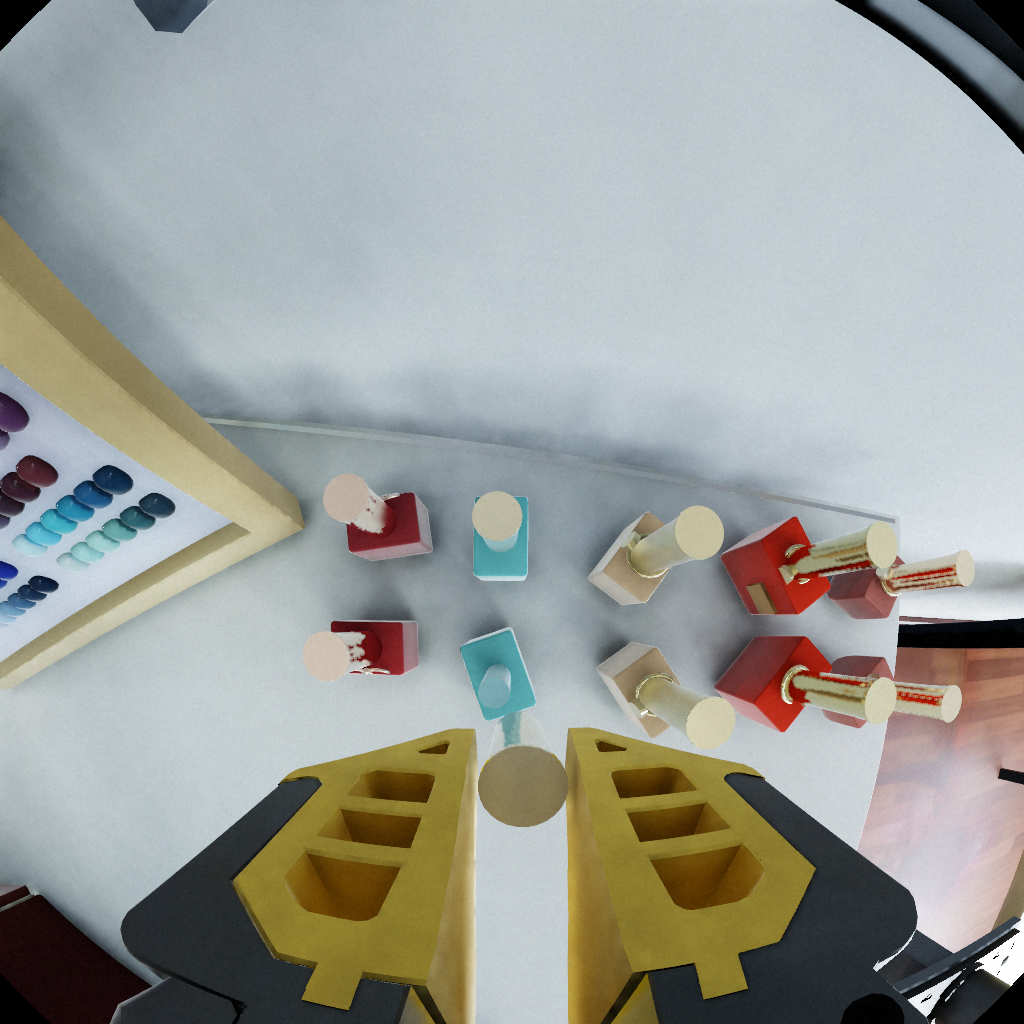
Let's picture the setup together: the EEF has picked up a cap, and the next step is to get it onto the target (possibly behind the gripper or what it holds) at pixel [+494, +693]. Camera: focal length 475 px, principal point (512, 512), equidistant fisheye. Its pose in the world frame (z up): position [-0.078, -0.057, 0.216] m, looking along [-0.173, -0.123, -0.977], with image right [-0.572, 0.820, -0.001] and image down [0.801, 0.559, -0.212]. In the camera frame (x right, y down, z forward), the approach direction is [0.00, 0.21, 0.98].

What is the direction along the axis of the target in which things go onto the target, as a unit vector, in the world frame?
[0.00, 0.00, -1.00]
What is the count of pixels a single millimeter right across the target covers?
3.4
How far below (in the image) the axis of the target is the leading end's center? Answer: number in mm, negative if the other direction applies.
+8
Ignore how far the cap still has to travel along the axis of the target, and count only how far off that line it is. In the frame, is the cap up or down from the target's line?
It's down from the line in the frame.
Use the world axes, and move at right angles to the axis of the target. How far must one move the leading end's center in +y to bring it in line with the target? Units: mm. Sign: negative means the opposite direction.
-10
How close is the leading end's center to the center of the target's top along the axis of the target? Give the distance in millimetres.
Can't tell exactly when looking along the axis: probably 6 to 21 mm. A look from the side would settle it.
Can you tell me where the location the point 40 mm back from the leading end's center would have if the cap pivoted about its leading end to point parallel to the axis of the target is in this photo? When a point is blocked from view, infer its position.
(521, 790)
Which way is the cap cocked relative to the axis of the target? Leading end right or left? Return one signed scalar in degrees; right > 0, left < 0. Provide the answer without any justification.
0
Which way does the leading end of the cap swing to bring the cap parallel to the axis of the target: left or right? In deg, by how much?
0°
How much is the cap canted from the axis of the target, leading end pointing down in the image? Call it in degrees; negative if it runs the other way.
+3
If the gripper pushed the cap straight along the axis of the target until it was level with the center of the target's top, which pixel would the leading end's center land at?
(517, 719)
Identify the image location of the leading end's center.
(518, 734)
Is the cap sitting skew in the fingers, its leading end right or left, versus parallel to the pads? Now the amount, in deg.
0°
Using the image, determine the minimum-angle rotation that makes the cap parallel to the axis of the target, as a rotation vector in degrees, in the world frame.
[-2, 3, 0]
